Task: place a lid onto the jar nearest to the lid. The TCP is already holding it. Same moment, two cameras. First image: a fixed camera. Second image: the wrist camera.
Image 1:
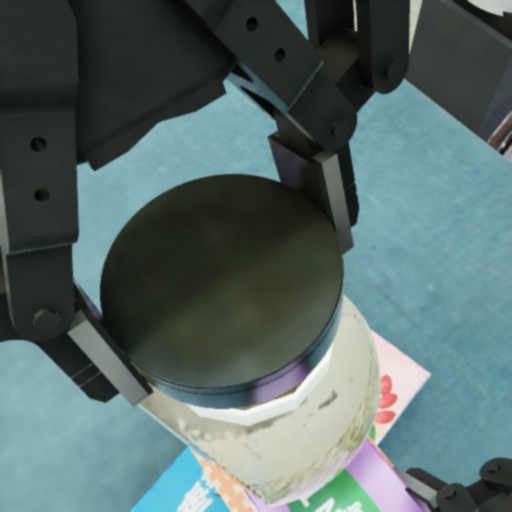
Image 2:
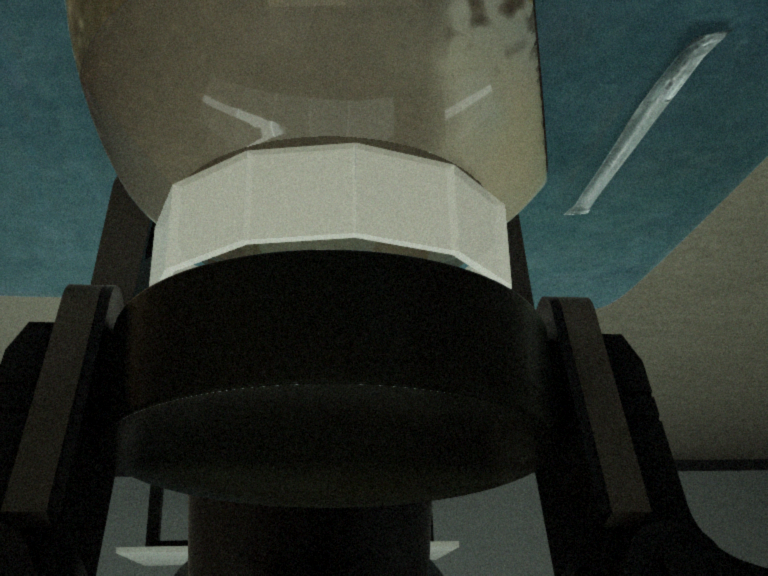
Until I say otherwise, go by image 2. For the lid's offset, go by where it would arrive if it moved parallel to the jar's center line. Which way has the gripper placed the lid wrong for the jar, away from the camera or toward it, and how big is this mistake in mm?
Toward the camera, 3.6 mm.
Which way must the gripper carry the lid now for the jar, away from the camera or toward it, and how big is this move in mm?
Away from the camera, 3.6 mm.
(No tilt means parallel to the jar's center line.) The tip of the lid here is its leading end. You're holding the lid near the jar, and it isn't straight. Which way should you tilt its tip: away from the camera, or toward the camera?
toward
